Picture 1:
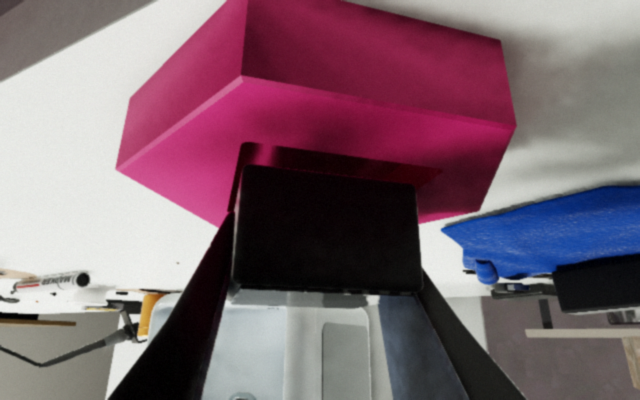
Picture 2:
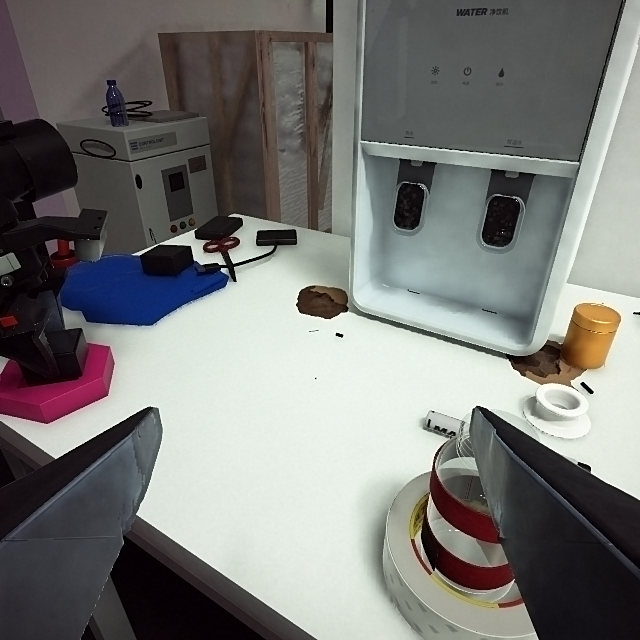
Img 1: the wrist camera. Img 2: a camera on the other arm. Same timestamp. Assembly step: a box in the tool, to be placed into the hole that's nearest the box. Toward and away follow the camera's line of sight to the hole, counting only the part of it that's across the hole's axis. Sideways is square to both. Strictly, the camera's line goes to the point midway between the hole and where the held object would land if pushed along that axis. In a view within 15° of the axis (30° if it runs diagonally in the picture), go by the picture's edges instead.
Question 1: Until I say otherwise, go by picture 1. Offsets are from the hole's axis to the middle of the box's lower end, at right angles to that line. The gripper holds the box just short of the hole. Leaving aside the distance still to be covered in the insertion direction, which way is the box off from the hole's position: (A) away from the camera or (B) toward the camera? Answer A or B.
A
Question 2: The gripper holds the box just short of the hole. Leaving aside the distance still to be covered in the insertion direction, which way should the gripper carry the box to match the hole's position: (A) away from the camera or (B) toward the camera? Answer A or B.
B
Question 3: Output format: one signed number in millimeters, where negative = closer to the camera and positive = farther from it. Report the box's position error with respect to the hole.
5.5
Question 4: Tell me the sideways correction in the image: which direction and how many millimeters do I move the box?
Right, 2.3 mm
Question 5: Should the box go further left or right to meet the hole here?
right
